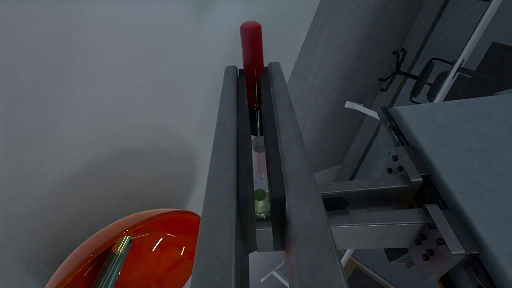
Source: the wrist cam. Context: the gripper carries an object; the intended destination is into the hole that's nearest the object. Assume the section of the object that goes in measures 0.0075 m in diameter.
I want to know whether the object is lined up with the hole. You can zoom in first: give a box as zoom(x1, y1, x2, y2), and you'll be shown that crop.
zoom(210, 130, 310, 230)
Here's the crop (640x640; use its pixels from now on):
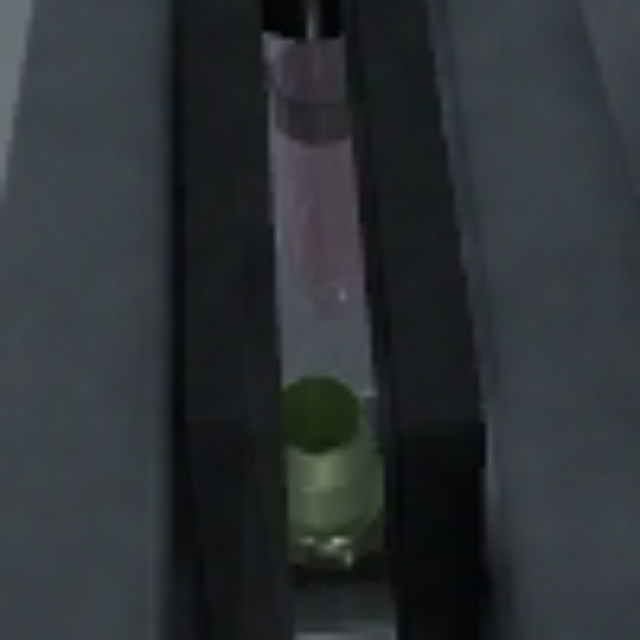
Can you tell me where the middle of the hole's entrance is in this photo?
[316, 414]
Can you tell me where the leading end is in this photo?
[335, 291]
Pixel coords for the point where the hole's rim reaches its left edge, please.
[270, 417]
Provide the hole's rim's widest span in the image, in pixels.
90 px
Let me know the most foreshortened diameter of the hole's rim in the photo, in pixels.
76 px
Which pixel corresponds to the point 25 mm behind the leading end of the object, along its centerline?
[316, 51]
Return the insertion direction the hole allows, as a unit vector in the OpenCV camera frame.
[0.06, 0.69, 0.72]
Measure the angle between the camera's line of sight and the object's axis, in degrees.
38°
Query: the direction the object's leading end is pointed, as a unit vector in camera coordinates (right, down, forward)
[0.07, 0.69, 0.72]
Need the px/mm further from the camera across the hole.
10.7
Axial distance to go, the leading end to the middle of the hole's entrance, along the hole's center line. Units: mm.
14.8 mm
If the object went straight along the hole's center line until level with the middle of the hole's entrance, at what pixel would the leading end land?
[343, 404]
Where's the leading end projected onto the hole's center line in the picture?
[305, 301]
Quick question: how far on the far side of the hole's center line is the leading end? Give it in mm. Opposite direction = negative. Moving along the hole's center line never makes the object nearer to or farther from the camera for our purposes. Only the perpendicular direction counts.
0.7
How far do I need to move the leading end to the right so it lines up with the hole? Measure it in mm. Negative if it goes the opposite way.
-2.2
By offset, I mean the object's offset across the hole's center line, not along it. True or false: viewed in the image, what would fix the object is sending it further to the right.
False
